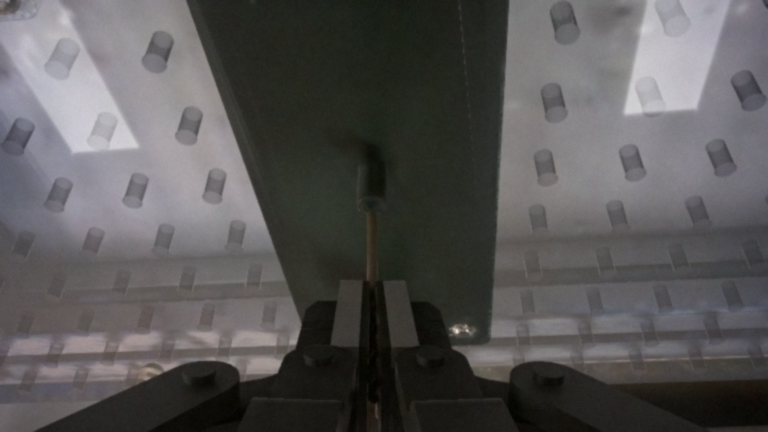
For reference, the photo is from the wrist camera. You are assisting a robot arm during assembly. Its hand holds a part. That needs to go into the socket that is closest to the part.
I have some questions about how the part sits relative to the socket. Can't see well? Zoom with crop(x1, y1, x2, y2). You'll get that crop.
crop(290, 170, 440, 320)
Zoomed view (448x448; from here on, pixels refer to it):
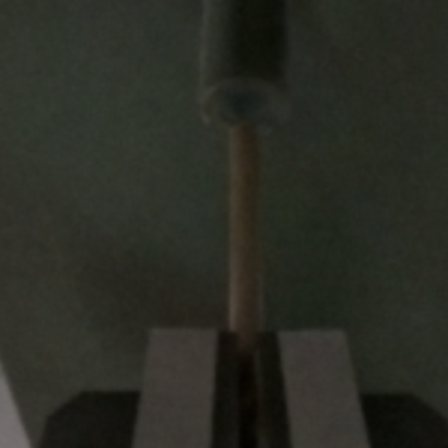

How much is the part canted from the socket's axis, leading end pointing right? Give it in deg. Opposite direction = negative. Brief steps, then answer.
Leading end at (244, 131)
30 mm back along its center line: (246, 369)
If it were straight, that would be at (236, 425)
The difference has a component of 8.3 px right
At about 13.01 px/mm, that's 8.3 / 13.01 = 0.6 mm
Its rear end leans asin(0.6 / 30) = 1° that way, so its leading end points left
Answer: -1

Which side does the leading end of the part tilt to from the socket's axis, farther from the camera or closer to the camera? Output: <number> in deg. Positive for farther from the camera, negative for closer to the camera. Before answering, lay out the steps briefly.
If it were straight, the part would be seen about 50° from end-on
It's seen about 37° from end-on
Its rear end leans 50 - 37 = 13° closer to the camera, so its leading end points farther from the camera
Answer: 13

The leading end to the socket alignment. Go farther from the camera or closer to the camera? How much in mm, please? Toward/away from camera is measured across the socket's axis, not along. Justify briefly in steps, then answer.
Leading end at (244, 131), socket at (244, 110)
Gap along the axis ≈ 2.6 mm
Pushed straight in, it lands at (245, 109)
Its miss has a component of 1.1 px closer to the camera
Scale that way ≈ 7.38 px/mm
Offset = 1.1 / 7.38 = 0.1 mm
Answer: farther, 0.1 mm
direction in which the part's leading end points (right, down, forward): [-0.02, -0.60, 0.80]
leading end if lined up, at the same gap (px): (243, 132)
